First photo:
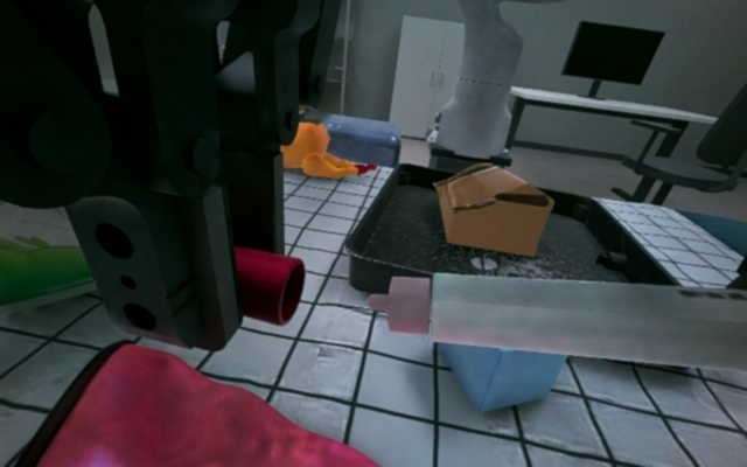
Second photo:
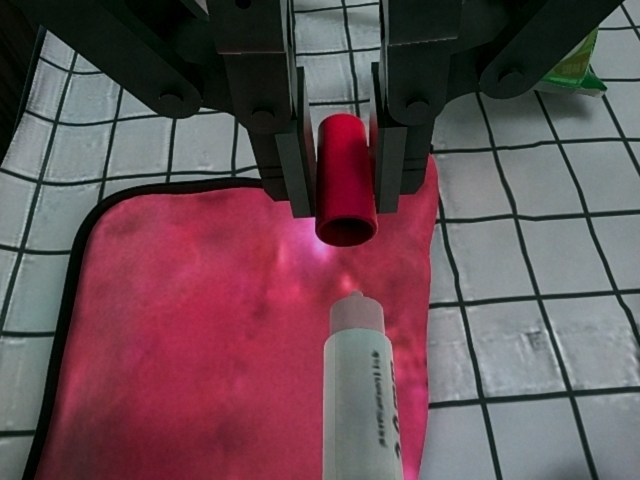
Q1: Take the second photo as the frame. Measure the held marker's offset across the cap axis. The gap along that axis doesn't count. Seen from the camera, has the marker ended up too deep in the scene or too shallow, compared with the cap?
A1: Too shallow

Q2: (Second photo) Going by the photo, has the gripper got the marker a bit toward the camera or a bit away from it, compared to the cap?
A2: A bit toward the camera, 0.9 mm.

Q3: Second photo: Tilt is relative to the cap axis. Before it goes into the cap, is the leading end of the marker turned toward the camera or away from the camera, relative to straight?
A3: away

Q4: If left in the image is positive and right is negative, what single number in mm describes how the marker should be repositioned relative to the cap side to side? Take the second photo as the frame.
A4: +1.5 mm

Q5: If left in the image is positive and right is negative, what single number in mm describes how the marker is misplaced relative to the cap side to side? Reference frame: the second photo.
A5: -1.5 mm
